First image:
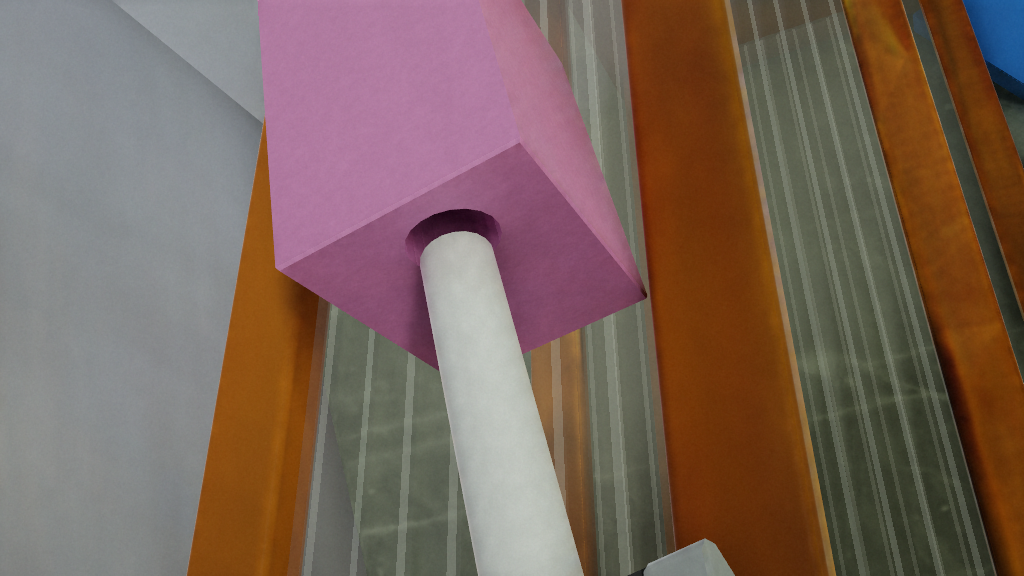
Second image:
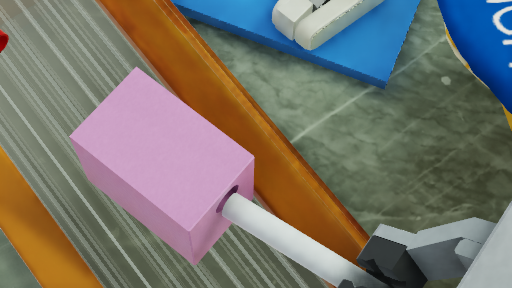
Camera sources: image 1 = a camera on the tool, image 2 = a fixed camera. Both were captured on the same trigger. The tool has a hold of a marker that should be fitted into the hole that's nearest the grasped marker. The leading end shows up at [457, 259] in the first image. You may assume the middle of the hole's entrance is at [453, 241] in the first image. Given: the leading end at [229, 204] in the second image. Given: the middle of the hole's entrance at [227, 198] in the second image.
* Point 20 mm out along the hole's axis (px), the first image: [483, 378]
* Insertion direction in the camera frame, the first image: [-0.21, -0.81, 0.54]
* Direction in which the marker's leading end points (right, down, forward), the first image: [-0.21, -0.71, 0.67]
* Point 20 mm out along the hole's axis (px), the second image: [271, 233]
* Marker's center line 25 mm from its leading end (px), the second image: [288, 240]
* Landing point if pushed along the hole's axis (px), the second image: [226, 201]
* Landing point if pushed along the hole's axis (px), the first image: [454, 248]
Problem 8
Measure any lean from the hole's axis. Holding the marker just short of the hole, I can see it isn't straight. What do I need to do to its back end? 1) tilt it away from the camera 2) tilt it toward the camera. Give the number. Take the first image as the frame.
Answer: 1
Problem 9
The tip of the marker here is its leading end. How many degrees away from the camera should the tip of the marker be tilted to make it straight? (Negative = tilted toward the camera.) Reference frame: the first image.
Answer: -9°
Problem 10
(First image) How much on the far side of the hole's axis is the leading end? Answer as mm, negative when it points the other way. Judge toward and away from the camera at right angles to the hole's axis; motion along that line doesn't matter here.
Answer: 1.6
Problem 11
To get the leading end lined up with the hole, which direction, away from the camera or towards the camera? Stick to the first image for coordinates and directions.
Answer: Towards
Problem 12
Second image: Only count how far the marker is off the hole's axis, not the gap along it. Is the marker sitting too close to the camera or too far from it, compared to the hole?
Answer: Too far
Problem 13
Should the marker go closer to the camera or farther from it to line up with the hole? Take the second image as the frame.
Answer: Closer
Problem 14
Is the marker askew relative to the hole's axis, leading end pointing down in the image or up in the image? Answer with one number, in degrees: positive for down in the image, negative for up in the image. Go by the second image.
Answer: 6
